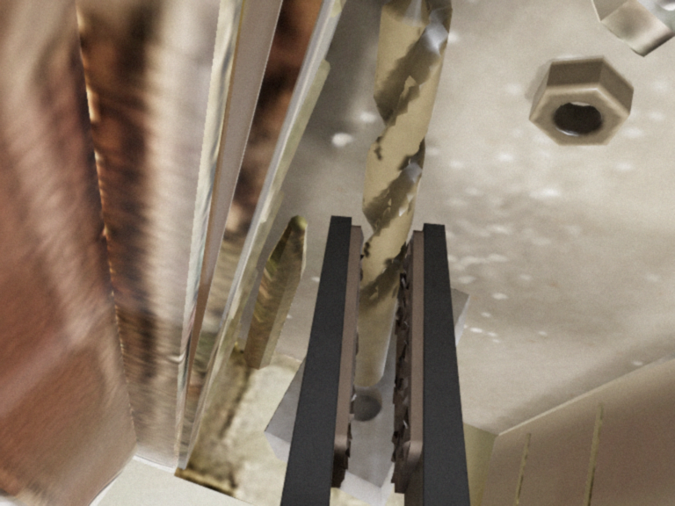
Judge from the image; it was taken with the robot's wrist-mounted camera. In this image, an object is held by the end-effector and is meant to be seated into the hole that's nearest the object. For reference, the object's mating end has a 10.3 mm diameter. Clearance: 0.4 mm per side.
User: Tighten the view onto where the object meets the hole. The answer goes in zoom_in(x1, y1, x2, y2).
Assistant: zoom_in(270, 270, 450, 450)
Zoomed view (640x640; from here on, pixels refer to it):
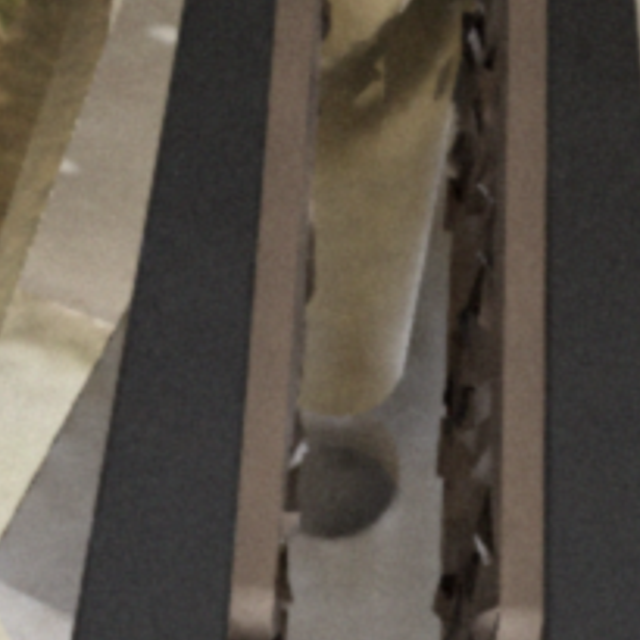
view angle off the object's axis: 27°
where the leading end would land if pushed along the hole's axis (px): [337, 383]

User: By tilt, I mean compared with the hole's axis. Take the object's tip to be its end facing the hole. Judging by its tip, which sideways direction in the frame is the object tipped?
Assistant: Left

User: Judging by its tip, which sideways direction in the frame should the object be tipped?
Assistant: Right
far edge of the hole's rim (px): [322, 399]
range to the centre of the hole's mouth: 20.6 cm
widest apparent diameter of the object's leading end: 136 px
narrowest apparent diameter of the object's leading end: 121 px
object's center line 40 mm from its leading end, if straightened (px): [316, 133]
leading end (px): [335, 359]
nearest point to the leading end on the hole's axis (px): [326, 445]

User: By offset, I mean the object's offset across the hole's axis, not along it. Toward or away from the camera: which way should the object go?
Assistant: Toward the camera
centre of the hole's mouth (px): [328, 468]

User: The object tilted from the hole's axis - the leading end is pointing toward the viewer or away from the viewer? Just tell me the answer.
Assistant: toward

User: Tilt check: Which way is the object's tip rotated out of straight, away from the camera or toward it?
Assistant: The tip is rotated 6° toward the camera.
